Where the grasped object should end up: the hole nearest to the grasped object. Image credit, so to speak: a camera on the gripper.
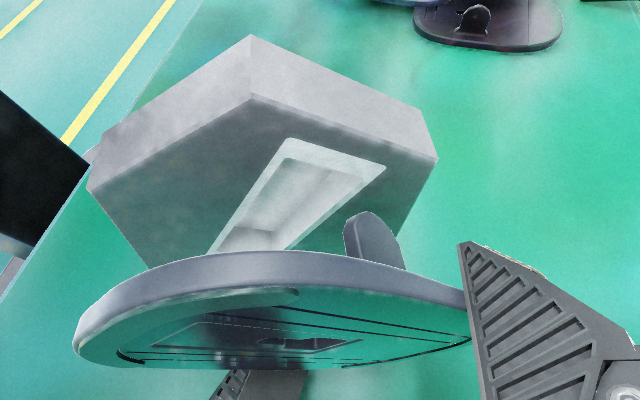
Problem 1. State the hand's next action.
Swing the grasped object's rear end 4° away from the camera, pivoting on its leading end. Roll it 15° counterclockwise, as seen from its rear end. Move the grasped object 6 mm left and 3 mm away from the camera. Then push it straight in.
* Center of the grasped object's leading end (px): (298, 252)
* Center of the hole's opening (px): (278, 220)
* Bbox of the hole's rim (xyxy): [215, 156, 365, 257]
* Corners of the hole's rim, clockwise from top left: (285, 156), (365, 178), (274, 257), (215, 251)
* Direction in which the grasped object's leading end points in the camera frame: [-0.11, -0.82, 0.56]
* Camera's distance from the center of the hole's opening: 11.8 cm
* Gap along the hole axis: 14 mm
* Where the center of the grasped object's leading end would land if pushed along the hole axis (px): (295, 215)
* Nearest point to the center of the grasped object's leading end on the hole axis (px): (280, 257)
